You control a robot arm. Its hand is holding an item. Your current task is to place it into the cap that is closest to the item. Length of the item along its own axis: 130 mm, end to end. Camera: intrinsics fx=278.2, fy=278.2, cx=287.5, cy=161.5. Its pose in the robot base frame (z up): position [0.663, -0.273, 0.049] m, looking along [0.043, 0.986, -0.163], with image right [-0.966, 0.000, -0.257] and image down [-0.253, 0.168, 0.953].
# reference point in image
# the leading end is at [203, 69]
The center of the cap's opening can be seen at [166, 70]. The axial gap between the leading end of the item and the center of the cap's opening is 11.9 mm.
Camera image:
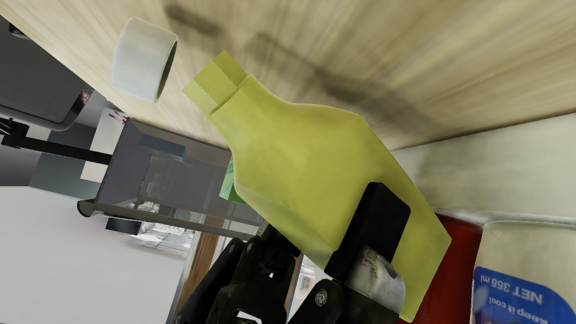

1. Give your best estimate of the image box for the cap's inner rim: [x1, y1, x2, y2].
[156, 40, 176, 99]
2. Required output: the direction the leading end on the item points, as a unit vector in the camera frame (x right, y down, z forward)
[-0.64, -0.67, -0.38]
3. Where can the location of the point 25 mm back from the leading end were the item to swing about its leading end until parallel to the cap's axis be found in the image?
[267, 97]
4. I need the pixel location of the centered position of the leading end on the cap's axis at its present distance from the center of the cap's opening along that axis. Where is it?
[198, 83]
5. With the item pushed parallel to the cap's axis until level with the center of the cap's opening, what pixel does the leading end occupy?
[167, 54]
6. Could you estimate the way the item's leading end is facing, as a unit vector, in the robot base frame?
[0.77, -0.49, -0.41]
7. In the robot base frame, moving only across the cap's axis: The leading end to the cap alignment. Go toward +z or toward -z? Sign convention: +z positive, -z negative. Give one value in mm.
0.8
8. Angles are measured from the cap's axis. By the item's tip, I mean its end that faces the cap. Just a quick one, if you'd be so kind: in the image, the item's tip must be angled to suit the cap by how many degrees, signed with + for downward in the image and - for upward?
+25.2°
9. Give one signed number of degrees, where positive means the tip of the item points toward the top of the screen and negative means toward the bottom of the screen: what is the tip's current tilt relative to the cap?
25.2
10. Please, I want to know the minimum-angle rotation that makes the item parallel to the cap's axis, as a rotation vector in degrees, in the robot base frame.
[-10, -22, 7]
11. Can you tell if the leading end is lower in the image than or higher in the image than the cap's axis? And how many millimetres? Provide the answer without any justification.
5.3 mm higher
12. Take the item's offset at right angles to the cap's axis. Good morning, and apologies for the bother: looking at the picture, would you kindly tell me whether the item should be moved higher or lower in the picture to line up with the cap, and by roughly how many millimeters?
Lower, by 5.3 mm
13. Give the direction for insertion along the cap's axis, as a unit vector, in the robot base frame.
[0.91, -0.42, 0.00]
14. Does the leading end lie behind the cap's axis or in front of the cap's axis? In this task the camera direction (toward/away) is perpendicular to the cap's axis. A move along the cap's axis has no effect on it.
in front
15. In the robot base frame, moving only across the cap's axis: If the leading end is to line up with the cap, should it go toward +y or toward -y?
+y
